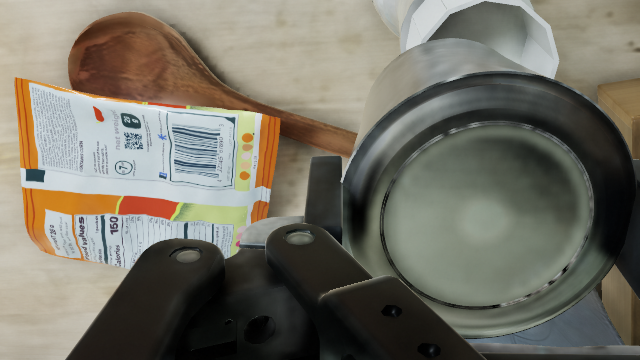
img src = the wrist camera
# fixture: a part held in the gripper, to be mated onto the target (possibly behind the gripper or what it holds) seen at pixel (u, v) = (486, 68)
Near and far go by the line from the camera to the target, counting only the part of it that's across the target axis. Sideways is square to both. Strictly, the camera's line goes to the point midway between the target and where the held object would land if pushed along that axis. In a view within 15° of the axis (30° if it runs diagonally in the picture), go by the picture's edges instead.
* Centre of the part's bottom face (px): (444, 119)
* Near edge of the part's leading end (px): (407, 48)
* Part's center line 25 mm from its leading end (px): (459, 153)
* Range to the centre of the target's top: 21.7 cm
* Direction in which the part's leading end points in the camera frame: [0.01, -0.43, 0.90]
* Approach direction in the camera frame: [0.04, -0.43, 0.90]
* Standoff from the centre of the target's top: 12.1 mm
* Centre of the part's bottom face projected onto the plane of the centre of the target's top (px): (439, 106)
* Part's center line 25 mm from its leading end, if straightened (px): (457, 153)
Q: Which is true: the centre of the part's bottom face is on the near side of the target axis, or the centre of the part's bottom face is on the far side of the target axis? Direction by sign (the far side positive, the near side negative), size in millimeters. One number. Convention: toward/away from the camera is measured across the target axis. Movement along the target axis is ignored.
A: 4.2
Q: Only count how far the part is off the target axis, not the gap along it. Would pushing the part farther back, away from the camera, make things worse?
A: Yes
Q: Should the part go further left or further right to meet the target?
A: right
